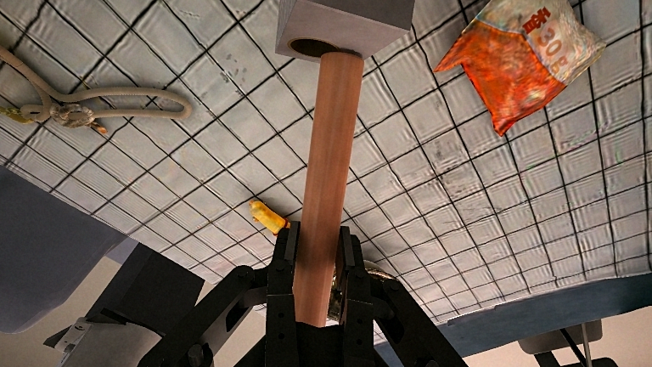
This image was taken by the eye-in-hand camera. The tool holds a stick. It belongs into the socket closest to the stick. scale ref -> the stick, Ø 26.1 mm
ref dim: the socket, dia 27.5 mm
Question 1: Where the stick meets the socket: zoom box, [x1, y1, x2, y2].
[270, 20, 460, 210]
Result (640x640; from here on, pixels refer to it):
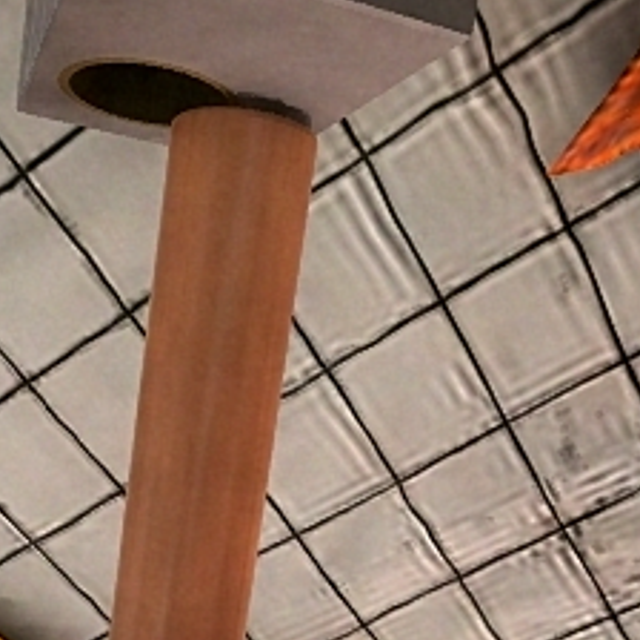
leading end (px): [245, 128]
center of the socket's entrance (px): [149, 96]
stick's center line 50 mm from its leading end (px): [207, 413]
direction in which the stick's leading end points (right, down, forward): [0.13, -0.98, -0.17]
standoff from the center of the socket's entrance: 1.5 mm
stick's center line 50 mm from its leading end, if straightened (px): [209, 413]
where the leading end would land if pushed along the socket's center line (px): [246, 119]
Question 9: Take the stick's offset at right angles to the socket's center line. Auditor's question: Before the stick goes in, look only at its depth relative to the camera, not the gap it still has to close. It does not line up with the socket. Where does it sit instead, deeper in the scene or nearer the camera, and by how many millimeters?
Deeper in the scene, 4.4 mm
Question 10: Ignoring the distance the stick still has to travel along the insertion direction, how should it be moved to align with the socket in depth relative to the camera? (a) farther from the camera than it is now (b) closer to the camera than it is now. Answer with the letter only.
b
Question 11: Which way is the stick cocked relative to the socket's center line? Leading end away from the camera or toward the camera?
toward
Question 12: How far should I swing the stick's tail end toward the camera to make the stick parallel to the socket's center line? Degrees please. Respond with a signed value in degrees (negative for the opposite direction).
3
